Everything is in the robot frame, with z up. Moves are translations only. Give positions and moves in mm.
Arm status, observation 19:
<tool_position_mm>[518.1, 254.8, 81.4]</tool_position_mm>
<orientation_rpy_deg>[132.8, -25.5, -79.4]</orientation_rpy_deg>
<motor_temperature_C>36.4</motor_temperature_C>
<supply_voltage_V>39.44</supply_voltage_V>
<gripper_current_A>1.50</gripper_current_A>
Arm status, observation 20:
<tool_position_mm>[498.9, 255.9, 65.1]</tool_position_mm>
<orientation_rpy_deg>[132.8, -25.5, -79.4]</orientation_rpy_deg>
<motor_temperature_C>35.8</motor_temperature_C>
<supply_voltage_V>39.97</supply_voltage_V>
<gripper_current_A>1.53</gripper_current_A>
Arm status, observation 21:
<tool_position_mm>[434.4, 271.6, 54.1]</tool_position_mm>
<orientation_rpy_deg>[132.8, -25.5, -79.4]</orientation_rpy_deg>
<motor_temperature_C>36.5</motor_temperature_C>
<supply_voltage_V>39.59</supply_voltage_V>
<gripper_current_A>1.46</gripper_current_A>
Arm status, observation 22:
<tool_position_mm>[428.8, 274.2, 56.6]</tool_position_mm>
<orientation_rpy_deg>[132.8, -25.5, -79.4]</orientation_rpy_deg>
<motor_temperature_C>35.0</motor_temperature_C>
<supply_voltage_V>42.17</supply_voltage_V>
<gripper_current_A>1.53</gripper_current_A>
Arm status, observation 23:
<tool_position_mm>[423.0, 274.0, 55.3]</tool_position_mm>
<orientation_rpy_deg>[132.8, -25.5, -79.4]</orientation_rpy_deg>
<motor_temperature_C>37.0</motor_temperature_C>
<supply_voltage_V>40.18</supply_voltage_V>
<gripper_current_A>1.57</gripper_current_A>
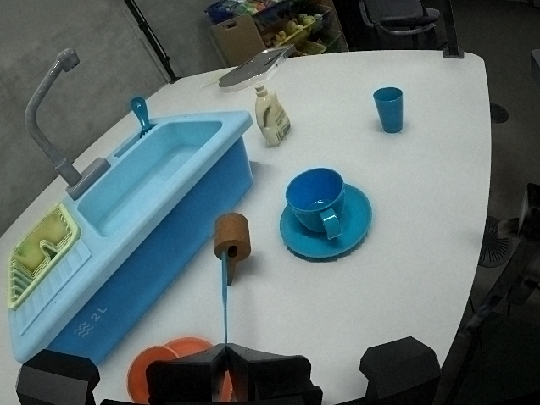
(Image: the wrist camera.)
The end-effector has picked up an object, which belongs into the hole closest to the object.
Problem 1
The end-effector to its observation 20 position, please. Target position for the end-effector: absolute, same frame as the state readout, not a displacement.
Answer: [498.9, 255.9, 65.1]
